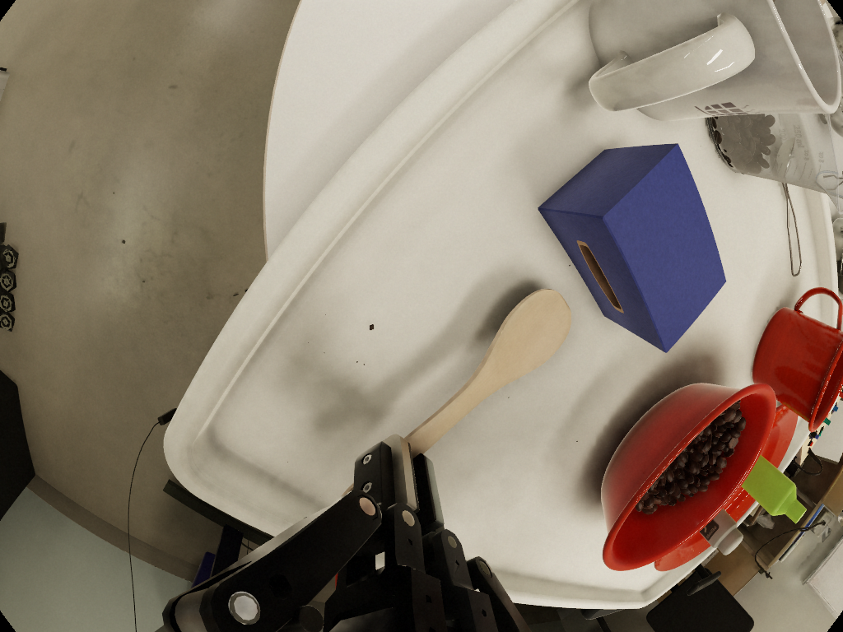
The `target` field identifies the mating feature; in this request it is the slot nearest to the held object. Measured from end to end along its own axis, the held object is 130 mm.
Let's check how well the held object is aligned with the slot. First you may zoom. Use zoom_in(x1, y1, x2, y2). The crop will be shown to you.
zoom_in(370, 150, 670, 450)
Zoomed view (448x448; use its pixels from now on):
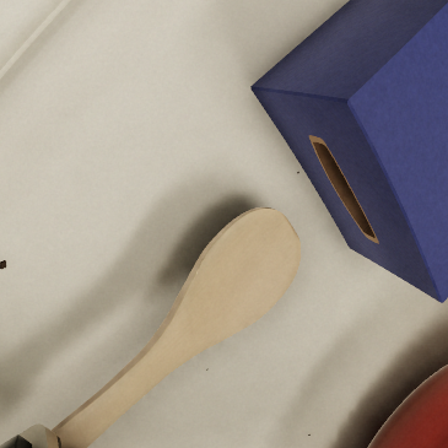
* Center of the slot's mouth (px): [343, 190]
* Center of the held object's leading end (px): [290, 224]
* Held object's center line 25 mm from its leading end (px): [231, 286]
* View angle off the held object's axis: 71°
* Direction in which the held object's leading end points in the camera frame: [0.72, -0.69, 0.02]
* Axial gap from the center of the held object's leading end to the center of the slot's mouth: 17.7 mm
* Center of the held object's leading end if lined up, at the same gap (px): [300, 231]
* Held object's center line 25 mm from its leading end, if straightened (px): [225, 282]
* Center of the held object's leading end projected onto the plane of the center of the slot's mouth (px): [333, 184]

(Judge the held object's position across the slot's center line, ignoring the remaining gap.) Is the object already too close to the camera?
No

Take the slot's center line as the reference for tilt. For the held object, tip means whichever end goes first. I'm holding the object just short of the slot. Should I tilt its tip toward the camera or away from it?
Toward the camera.

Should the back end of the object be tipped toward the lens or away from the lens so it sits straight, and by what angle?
Away from the lens, 6°

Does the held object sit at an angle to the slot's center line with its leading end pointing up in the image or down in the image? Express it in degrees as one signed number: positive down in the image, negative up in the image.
-4

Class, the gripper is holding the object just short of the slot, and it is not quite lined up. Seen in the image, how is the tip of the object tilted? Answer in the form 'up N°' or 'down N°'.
up 4°

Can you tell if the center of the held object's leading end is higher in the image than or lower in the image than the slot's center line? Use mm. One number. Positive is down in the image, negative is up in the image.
-3.4
